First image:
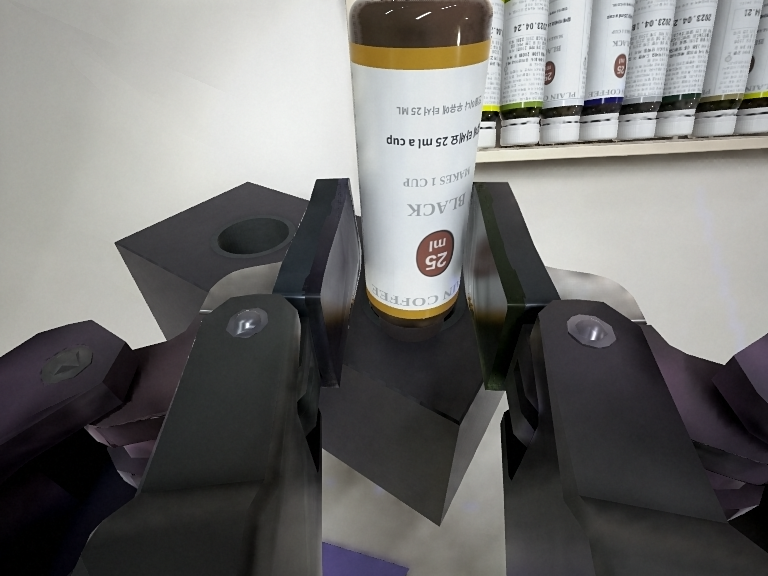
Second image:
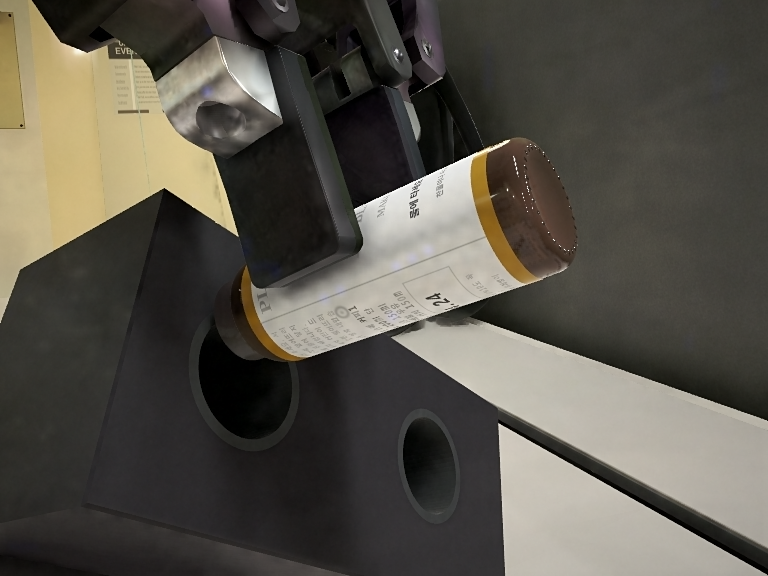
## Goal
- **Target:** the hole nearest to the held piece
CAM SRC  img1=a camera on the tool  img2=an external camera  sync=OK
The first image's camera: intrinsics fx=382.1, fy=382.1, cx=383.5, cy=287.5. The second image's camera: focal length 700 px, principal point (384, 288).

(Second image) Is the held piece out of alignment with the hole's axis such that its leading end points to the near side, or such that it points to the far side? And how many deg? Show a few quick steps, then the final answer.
If it were straight, the held piece would be seen about 47° from end-on
It's seen about 47° from end-on
Its rear end leans 47 - 47 = 0°
Answer: 0°
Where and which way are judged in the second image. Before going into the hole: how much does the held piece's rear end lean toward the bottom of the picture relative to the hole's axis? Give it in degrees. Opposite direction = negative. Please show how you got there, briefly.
Leading end at (246, 319)
50 mm back along its center line: (439, 243)
If it were straight, that would be at (439, 247)
The difference has a component of 4.1 px toward the top of the picture
At about 5.55 px/mm, that's 4.1 / 5.55 = 0.7 mm
Its rear end leans asin(0.7 / 50) = 1° that way, so its leading end points toward the bottom of the picture
Answer: -1
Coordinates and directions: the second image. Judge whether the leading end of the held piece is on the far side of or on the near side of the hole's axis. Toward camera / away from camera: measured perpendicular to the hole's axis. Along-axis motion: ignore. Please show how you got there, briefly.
The second image: leading end at (246, 319), hole at (248, 376)
The first image: leading end at (411, 317), hole at (413, 297)
Let g be the gap along the axis, d the offset away from the second image's camera, and s the offset downward in the second image
s ≈ -11.7 mm
In the second image it looks 2.9 mm out along the axis: 0.71 g + 0.7 d + 0.04 s = 2.9
In the first image it looks -0.3 mm across the axis (right is positive): -0.99 d - 0.15 s = -0.3
Solving: g = 2.7 mm, d = 2.1 mm
Answer: far side
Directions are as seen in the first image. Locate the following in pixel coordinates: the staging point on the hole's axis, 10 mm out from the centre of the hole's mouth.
(414, 271)
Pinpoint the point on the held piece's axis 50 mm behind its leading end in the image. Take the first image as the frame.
(416, 135)
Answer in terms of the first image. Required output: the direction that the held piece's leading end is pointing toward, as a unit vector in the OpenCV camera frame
[0.03, 0.77, 0.64]
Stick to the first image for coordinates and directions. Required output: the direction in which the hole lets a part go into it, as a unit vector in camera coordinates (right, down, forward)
[0.01, 0.78, 0.63]
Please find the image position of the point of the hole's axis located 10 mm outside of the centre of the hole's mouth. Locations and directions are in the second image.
(281, 365)
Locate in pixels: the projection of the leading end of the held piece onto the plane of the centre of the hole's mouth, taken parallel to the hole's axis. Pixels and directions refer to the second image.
(237, 323)
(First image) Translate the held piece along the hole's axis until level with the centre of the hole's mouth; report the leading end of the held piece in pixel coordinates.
(410, 324)
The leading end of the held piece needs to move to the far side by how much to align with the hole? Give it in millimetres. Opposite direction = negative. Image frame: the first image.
11.9
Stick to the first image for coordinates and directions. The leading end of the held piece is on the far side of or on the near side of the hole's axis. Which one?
near side
